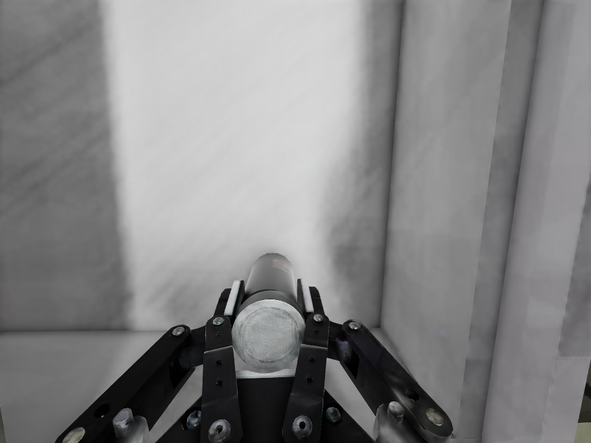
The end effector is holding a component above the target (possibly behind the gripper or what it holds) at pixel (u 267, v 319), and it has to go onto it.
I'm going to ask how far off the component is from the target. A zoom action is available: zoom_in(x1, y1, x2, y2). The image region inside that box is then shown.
zoom_in(200, 240, 330, 370)
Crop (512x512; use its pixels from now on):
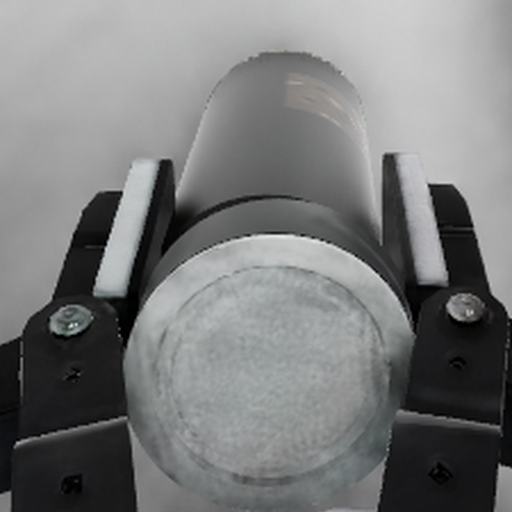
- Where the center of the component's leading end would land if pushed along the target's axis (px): (279, 285)
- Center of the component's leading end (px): (275, 328)
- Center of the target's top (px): (265, 312)
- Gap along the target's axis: 12.7 mm
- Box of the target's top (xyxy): [141, 195, 388, 424]
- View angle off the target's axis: 30°
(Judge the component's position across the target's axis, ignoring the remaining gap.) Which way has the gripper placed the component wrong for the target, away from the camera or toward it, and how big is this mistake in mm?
Toward the camera, 4.8 mm.
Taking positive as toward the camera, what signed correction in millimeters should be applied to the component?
-4.8 mm
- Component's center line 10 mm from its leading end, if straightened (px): (271, 367)
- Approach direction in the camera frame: [-0.05, -0.14, 0.99]
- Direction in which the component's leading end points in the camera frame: [-0.05, -0.12, 0.99]
